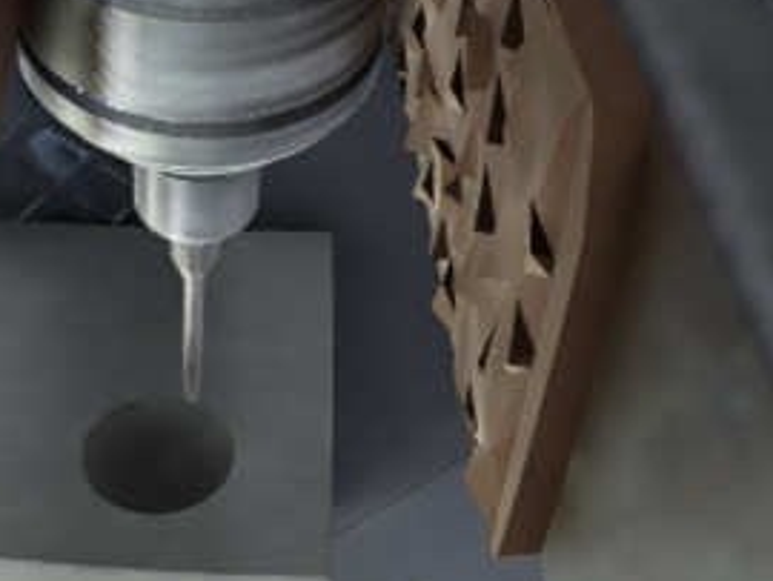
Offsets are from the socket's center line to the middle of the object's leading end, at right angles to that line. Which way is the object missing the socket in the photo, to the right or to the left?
It's missing it to the right.
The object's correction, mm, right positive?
-3.6 mm
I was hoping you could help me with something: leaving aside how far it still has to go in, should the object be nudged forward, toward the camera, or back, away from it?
forward
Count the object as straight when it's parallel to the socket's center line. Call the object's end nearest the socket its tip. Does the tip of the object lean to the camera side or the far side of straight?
It leans to the far side, by 4°.
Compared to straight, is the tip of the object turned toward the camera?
No
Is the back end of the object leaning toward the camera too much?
Yes
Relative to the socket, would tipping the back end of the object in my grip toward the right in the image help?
No
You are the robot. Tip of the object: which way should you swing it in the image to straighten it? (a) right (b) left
a
